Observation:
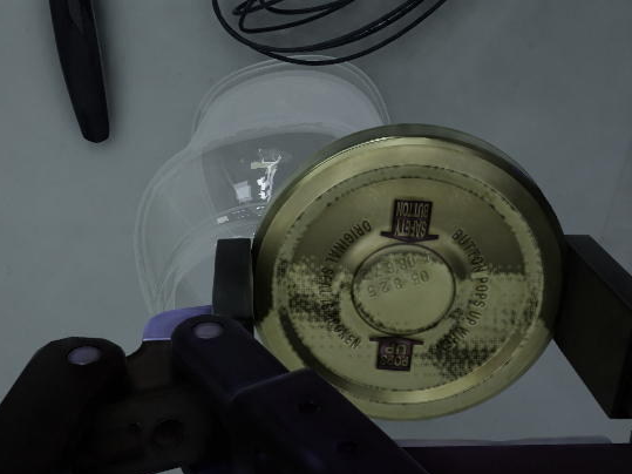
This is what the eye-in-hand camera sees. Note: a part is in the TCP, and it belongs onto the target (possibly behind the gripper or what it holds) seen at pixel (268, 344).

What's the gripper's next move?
Shift the part 31 mm left and 22 mm away from the camera. Then slide it straight on.
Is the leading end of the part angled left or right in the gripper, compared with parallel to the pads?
Right
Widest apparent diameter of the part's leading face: 310 px
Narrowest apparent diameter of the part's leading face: 276 px
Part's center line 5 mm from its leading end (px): (402, 283)
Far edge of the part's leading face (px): (397, 400)
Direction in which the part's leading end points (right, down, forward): [0.10, -0.42, 0.90]
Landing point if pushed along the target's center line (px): (398, 261)
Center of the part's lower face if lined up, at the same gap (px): (266, 358)
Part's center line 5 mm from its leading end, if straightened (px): (403, 283)
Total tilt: 1 degree
